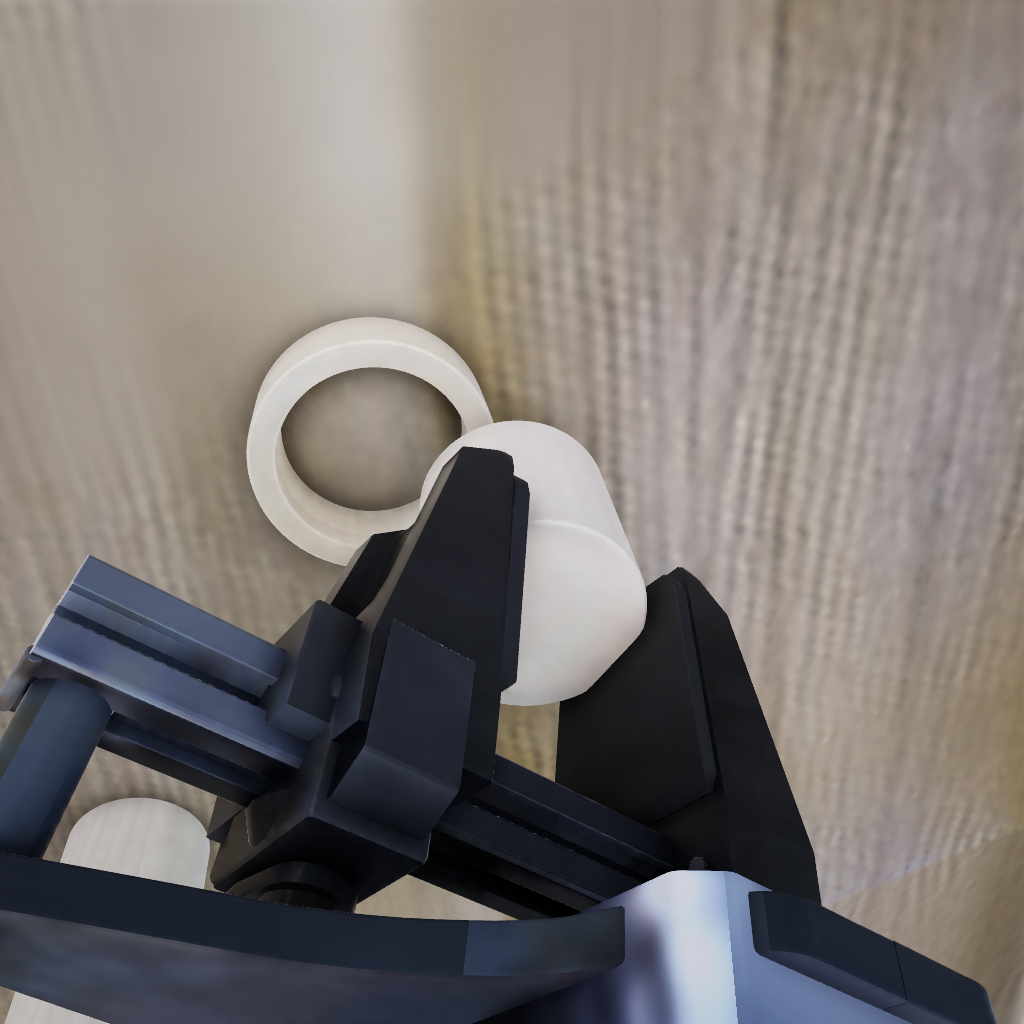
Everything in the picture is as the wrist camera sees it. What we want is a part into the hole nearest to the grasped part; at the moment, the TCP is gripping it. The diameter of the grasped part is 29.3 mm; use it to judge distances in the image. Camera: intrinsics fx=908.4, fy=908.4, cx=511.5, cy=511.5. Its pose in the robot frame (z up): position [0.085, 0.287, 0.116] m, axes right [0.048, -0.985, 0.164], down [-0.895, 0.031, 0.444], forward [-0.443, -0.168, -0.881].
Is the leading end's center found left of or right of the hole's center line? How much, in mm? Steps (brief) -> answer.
Leading end at (513, 505), hole at (375, 462)
Gap along the axis ≈ 15.1 mm
Pushed straight in, it lands at (498, 467)
Its miss has a component of 118.8 px right
Scale that way ≈ 5.9 px/mm
Offset = 118.8 / 5.9 = 20.1 mm
Final answer: Right, 20.1 mm

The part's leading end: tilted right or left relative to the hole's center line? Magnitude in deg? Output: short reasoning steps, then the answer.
Leading end at (513, 505)
30 mm back along its center line: (535, 616)
If it were straight, that would be at (551, 607)
The difference has a component of 17.2 px left
At about 7.74 px/mm, that's 17.2 / 7.74 = 2.2 mm
Its rear end leans asin(2.2 / 30) = 4° that way, so its leading end points right
Final answer: Right, 4 degrees

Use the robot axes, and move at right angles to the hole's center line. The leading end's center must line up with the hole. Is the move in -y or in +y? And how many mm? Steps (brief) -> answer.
Move right ≈ -20.1 mm, along [0.22, -0.98, 0.00]
Move away from the camera ≈ -5.9 mm, along [-0.98, -0.22, 0.00]
y: -20.1 × -0.98 + -5.9 × -0.22 = 21.0 mm
Final answer: +y, 21.0 mm

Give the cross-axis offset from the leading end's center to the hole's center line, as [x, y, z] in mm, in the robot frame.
[1.4, 21.0, 0.0]

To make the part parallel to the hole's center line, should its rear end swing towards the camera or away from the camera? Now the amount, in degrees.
Towards, 2 degrees

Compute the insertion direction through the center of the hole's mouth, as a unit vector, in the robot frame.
[0.00, 0.00, -1.00]

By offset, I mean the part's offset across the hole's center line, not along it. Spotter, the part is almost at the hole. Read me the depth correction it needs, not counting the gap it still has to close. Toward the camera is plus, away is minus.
+5.9 mm

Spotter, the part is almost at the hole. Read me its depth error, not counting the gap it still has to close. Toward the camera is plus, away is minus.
-5.9 mm

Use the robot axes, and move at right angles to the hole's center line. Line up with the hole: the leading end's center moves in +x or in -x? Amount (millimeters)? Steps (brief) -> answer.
Move right ≈ -20.1 mm, along [0.22, -0.98, 0.00]
Move away from the camera ≈ -5.9 mm, along [-0.98, -0.22, 0.00]
x: -20.1 × 0.22 + -5.9 × -0.98 = 1.4 mm
Final answer: +x, 1.4 mm

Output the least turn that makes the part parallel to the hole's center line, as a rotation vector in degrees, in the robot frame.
[4, 2, 0]
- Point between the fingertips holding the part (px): (549, 553)
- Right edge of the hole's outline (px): (471, 440)
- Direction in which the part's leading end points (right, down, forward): [-0.10, -0.48, 0.87]
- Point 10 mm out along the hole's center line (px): (377, 487)
